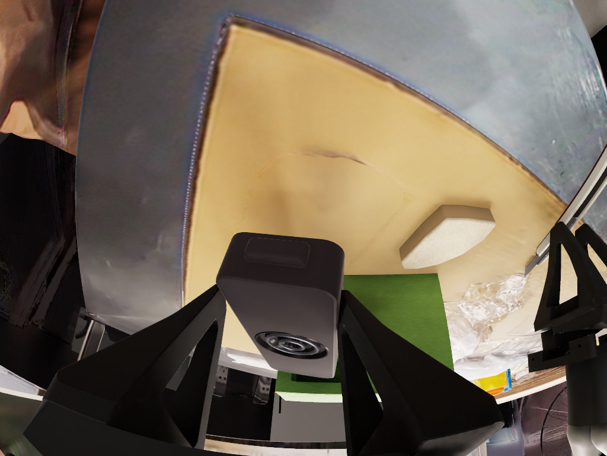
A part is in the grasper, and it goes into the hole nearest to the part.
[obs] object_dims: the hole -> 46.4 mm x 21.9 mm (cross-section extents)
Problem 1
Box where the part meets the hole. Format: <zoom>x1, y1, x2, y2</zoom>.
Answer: <zoom>200, 246, 410, 456</zoom>
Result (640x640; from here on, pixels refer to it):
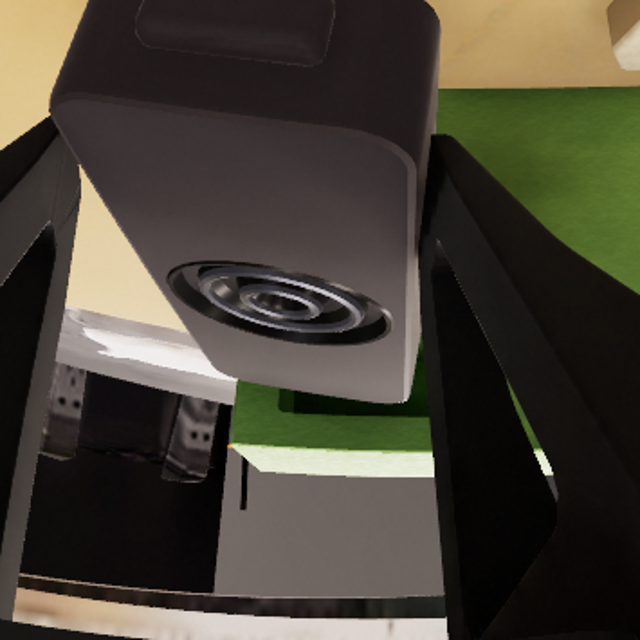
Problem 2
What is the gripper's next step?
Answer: Turn the part 7° counterclockwise, as seen from its tail end. Shift the part 13.4 mm right and 3.9 mm down in the image. Then guide it straight in.
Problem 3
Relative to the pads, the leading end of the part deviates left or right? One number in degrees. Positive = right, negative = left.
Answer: 8
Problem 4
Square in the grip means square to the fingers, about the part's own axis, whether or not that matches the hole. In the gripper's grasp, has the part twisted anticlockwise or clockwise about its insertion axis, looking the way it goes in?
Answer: Clockwise
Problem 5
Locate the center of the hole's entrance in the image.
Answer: (378, 371)
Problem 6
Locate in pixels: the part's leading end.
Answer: (320, 354)
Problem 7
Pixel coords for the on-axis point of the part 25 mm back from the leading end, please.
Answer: (310, 322)
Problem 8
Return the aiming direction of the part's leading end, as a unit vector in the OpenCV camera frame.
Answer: [0.09, 0.66, 0.74]
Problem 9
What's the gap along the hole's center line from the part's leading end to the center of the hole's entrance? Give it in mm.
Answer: Can't tell exactly when looking along the axis: roughly 0 to 16 mm. A side view would settle it.
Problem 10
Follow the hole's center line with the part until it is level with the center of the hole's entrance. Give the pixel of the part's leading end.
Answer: (321, 357)
